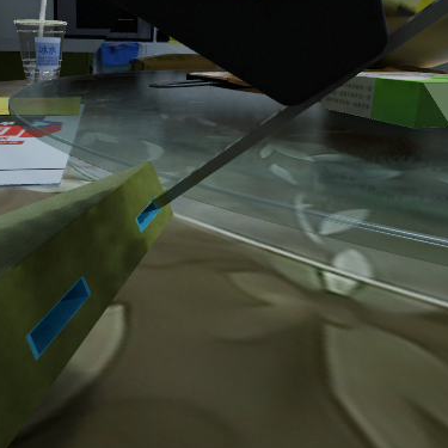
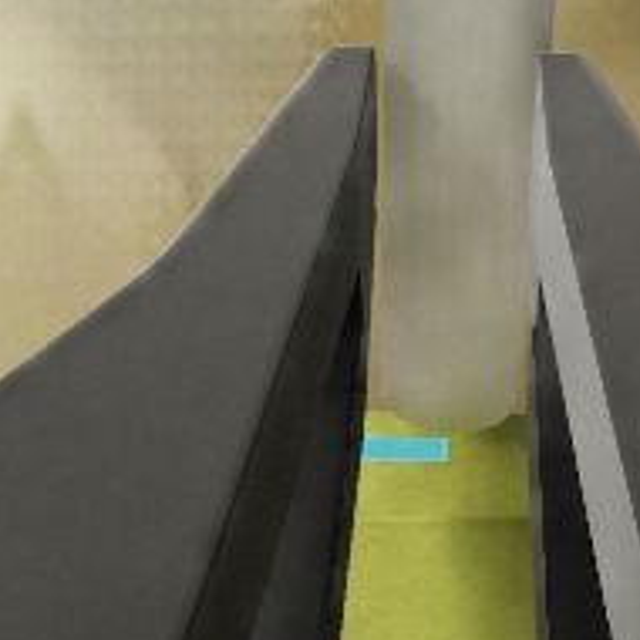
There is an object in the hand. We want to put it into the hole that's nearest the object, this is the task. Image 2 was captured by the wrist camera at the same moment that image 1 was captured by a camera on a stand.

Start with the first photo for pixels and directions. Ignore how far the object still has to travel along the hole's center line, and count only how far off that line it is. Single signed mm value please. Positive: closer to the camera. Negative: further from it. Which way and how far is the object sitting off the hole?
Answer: 6.8

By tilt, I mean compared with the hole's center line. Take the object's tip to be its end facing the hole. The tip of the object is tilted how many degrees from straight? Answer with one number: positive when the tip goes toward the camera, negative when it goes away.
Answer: -5°

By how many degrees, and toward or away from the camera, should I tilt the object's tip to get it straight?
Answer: 5 degrees, toward the camera.

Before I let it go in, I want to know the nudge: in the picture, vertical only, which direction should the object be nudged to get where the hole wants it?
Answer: Down

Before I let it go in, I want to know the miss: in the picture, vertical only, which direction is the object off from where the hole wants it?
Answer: Up

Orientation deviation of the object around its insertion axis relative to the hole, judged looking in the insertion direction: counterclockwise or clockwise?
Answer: clockwise

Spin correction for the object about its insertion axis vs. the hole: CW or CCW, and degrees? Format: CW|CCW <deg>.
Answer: CCW 4

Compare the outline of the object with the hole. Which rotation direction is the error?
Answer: Clockwise

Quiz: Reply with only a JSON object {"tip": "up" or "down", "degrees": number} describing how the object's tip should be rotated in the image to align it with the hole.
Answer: {"tip": "up", "degrees": 15}

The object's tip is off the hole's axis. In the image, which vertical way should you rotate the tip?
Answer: Up

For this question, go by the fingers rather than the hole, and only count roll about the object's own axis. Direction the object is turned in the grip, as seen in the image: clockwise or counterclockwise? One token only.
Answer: clockwise

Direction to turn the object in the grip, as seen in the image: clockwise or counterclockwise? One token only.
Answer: counterclockwise
